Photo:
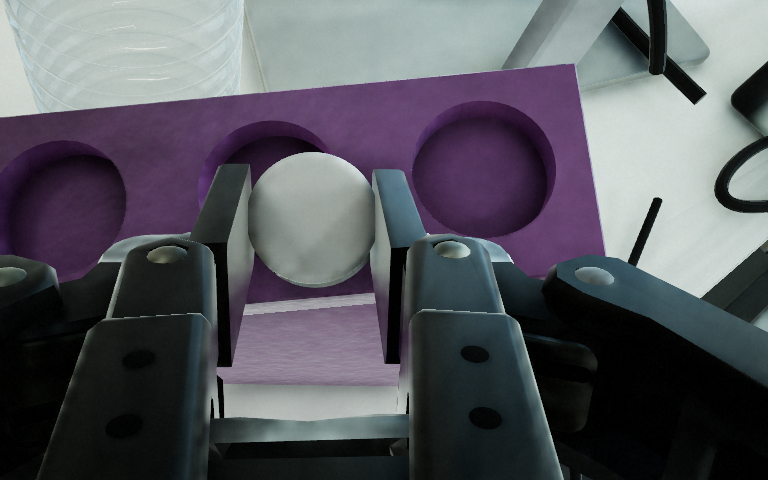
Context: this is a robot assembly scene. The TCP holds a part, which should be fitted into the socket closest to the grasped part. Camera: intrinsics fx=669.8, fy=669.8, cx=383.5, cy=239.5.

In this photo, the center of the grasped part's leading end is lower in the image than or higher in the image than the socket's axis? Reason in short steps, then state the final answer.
Leading end at (315, 223), socket at (268, 187)
Gap along the axis ≈ 8.5 mm
Pushed straight in, it lands at (320, 232)
Its miss has a component of 45.4 px toward the bottom of the picture
Scale that way ≈ 4.25 px/mm
Offset = 45.4 / 4.25 = 10.7 mm
=> lower

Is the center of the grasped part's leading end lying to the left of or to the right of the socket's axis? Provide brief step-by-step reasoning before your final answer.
Leading end at (315, 223), socket at (268, 187)
Gap along the axis ≈ 8.5 mm
Pushed straight in, it lands at (320, 232)
Its miss has a component of 53.3 px right
Scale that way ≈ 4.37 px/mm
Offset = 53.3 / 4.37 = 12.2 mm
=> right

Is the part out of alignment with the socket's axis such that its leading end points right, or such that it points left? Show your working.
Leading end at (315, 223)
10 mm back along its center line: (314, 219)
If it were straight, that would be at (309, 211)
The difference has a component of 4.7 px right
At about 5.01 px/mm, that's 4.7 / 5.01 = 0.9 mm
Its back end leans asin(0.9 / 10) = 5° that way, so its leading end points left
=> left

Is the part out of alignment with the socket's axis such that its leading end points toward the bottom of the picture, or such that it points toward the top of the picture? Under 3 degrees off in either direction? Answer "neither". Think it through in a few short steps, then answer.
Leading end at (315, 223)
10 mm back along its center line: (314, 219)
If it were straight, that would be at (309, 211)
The difference has a component of 7.9 px toward the bottom of the picture
At about 4.87 px/mm, that's 7.9 / 4.87 = 1.6 mm
Its back end leans asin(1.6 / 10) = 9° that way, so its leading end points toward the top of the picture
=> up
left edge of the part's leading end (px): (251, 223)
